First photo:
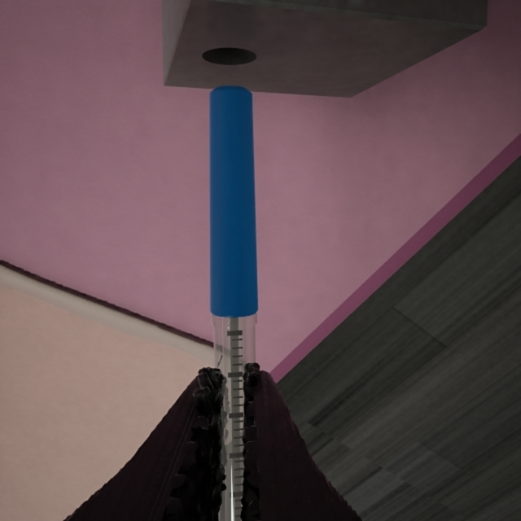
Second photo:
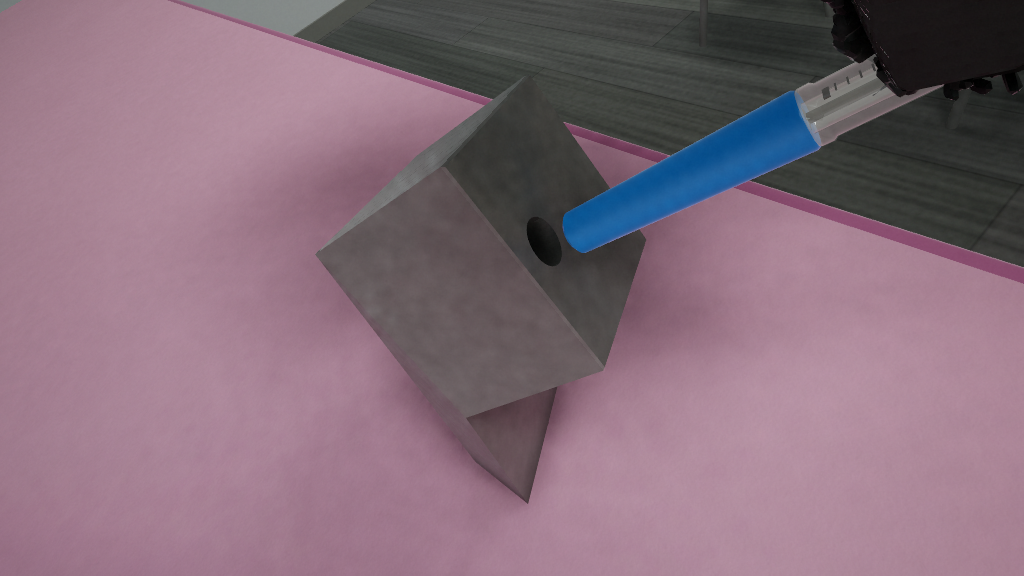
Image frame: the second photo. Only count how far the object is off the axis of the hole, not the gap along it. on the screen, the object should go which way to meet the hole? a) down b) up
b
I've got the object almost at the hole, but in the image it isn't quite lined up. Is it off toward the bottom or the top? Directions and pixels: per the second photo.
bottom
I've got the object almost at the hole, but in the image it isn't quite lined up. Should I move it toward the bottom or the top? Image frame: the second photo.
top
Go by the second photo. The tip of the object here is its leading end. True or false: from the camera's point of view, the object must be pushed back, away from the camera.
False
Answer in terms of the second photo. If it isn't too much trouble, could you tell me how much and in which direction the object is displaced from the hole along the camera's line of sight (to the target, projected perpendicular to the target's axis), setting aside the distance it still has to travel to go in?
1 mm away from the camera
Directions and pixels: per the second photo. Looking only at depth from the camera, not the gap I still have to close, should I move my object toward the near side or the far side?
Toward the near side.
